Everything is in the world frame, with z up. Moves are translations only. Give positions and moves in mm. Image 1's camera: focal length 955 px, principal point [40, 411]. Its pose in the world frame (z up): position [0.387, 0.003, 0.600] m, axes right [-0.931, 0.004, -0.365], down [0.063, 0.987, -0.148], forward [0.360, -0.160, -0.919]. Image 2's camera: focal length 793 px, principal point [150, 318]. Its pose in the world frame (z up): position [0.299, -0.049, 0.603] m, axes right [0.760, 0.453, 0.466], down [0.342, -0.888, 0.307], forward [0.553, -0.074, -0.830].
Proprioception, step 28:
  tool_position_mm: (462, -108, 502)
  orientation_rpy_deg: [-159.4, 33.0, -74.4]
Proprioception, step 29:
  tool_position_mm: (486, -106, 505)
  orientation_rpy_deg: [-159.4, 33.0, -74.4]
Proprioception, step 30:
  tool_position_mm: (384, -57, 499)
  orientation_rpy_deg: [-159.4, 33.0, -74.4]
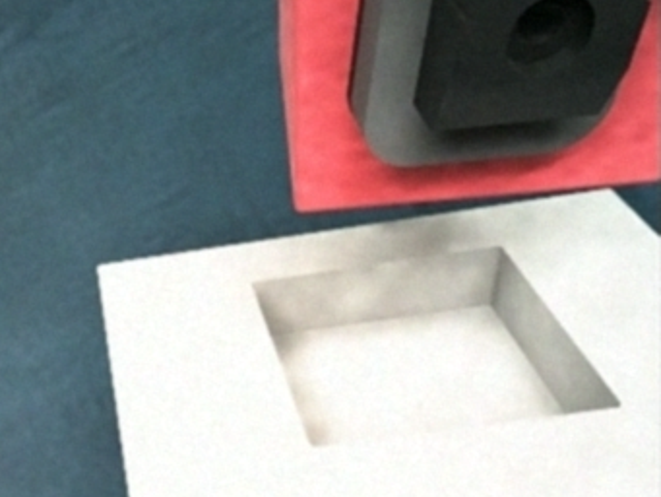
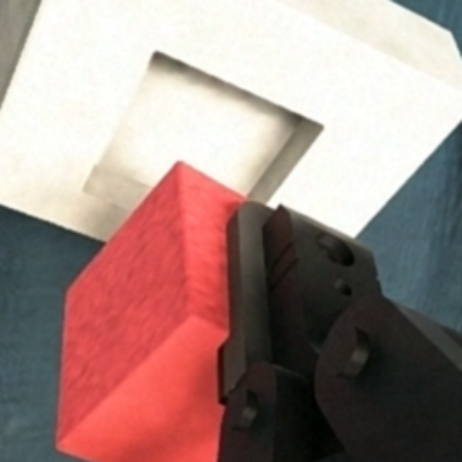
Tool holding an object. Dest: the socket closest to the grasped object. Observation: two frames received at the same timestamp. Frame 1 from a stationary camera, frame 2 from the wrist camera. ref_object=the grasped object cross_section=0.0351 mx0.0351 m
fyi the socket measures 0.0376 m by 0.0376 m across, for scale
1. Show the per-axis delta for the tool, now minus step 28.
(-78, 51, -3)
